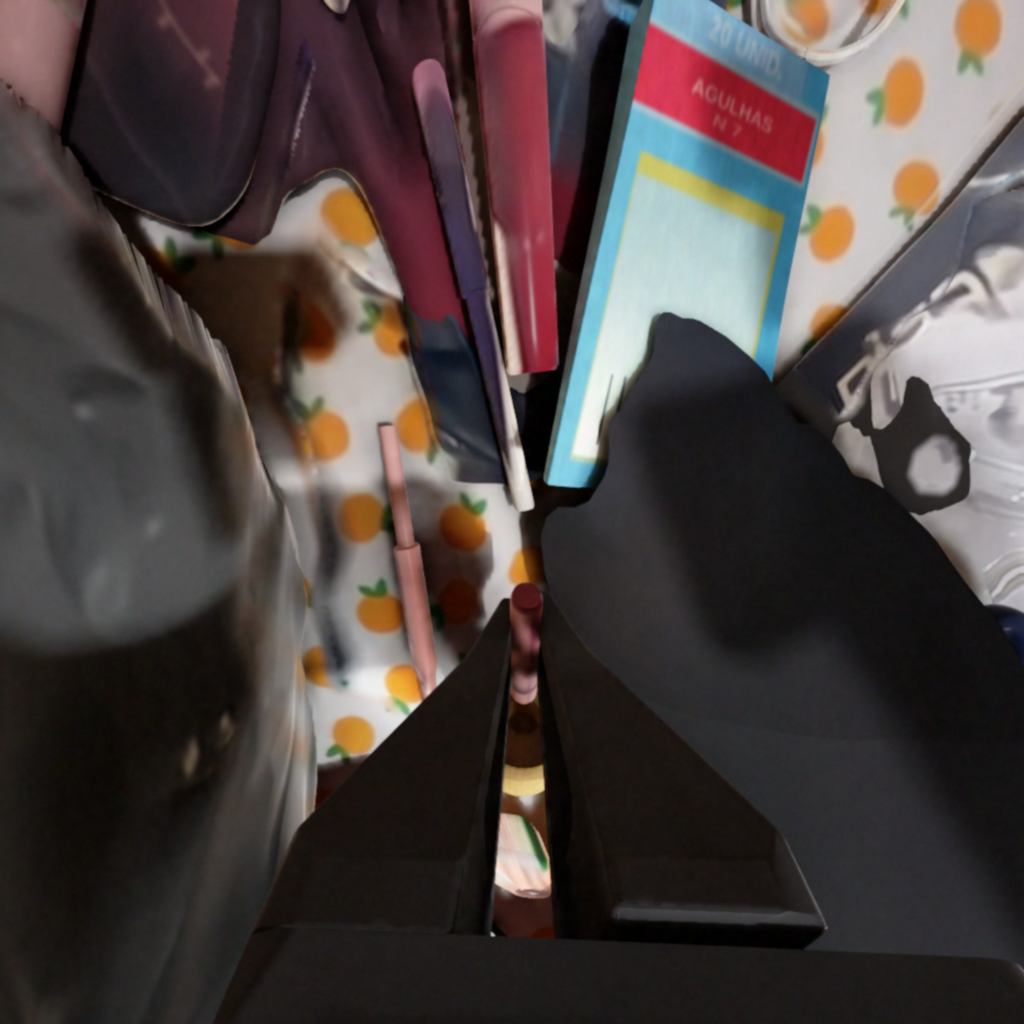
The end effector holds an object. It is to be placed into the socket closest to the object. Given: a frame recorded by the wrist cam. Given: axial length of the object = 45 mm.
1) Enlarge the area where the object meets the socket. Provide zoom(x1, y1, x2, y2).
zoom(460, 630, 600, 770)
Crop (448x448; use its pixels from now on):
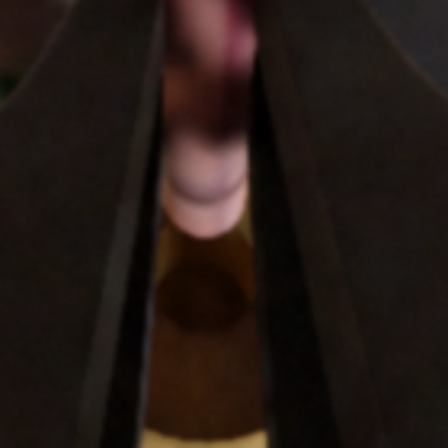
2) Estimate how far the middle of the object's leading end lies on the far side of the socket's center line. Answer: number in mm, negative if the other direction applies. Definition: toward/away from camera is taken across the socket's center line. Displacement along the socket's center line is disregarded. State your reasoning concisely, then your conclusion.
Leading end at (203, 189), socket at (202, 270)
Gap along the axis ≈ 6.5 mm
Pushed straight in, it lands at (200, 223)
Its miss has a component of 47.1 px farther from the camera
Scale that way ≈ 10.13 px/mm
Offset = 47.1 / 10.13 = 4.6 mm
Answer: 4.6
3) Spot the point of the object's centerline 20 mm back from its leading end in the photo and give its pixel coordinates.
(208, 75)
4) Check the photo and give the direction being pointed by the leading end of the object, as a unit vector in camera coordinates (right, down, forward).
[0.00, 0.79, 0.61]
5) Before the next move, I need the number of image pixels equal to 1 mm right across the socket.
10.2
